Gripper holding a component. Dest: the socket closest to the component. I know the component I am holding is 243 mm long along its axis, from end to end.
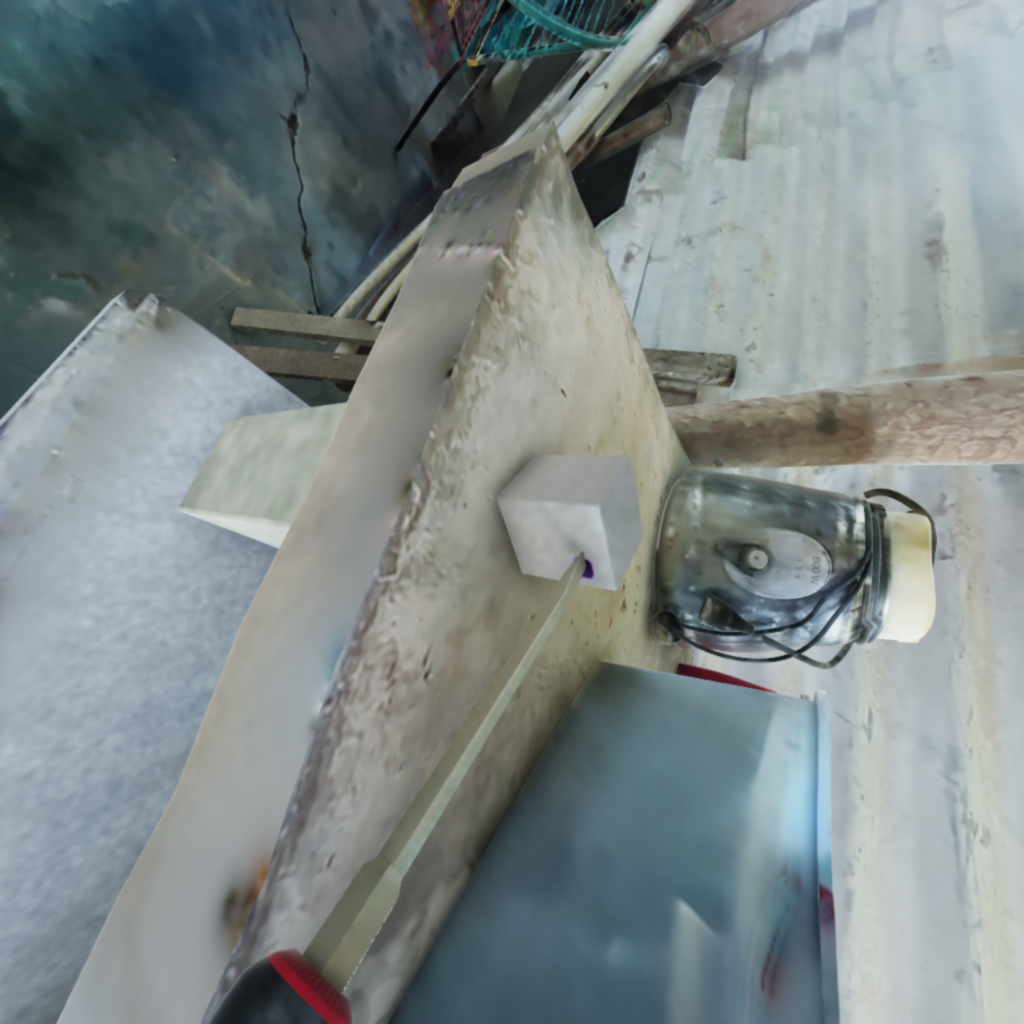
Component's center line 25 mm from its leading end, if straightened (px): [558, 601]
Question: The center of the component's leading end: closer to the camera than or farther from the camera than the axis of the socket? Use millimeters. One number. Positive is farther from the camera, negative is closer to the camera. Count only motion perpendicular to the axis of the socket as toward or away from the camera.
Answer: -7.1
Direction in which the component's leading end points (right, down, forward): [0.48, -0.51, 0.71]
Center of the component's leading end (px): [584, 559]
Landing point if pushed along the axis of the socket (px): [585, 556]
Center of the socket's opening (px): [583, 568]
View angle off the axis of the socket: 50 deg
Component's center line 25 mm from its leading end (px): [560, 597]
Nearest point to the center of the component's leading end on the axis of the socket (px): [582, 570]
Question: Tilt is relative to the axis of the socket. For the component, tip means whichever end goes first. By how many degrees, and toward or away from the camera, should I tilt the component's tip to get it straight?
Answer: 5 degrees, toward the camera.
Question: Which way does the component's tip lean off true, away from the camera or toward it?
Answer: Away
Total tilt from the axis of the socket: 5 deg
